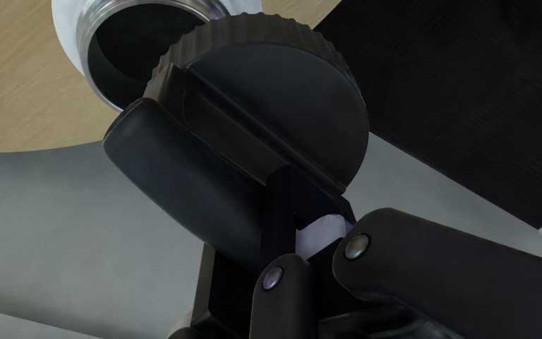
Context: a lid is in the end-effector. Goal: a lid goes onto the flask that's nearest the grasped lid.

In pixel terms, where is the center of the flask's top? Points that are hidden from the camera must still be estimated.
(158, 66)
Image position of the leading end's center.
(251, 111)
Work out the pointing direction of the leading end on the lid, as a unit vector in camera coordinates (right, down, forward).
[-0.10, -0.61, 0.78]
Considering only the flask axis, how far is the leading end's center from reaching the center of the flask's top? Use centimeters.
4.60 cm
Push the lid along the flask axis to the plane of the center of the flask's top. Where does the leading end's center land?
(240, 39)
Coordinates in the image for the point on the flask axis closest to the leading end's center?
(154, 142)
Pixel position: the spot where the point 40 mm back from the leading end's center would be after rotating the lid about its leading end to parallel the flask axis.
(264, 200)
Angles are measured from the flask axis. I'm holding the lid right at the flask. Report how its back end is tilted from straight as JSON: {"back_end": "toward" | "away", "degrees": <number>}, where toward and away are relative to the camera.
{"back_end": "toward", "degrees": 5}
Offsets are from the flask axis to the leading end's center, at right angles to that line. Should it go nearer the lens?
No
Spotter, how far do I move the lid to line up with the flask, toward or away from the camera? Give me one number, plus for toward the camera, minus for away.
-11.8 mm
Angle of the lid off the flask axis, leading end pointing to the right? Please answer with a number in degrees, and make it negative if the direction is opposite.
+1
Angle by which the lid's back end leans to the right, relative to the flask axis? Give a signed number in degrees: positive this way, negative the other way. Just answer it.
-1
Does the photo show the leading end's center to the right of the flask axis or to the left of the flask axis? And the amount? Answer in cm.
right, 3.23 cm
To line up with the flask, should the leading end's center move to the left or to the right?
left
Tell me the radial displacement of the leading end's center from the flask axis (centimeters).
3.43 cm
